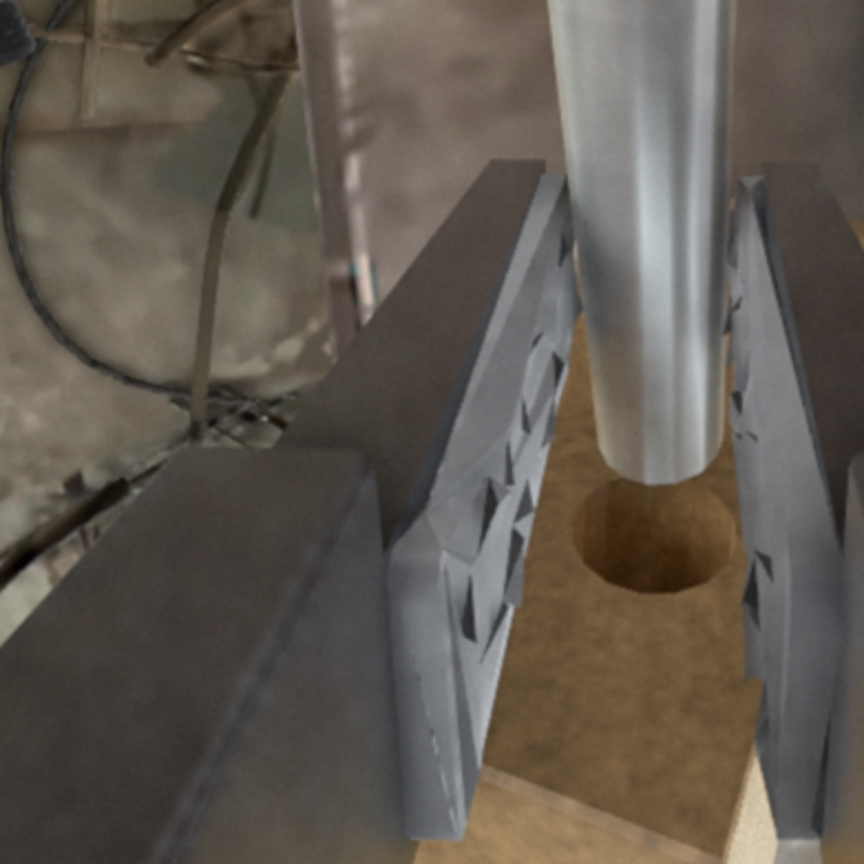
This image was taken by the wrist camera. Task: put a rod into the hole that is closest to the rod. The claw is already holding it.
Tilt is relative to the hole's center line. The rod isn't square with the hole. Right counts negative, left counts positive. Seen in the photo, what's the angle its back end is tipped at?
5°

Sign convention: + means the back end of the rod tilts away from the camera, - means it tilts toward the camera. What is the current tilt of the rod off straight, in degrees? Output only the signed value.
-11

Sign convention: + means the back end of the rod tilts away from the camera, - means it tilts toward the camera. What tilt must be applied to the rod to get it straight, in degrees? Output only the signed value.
+11
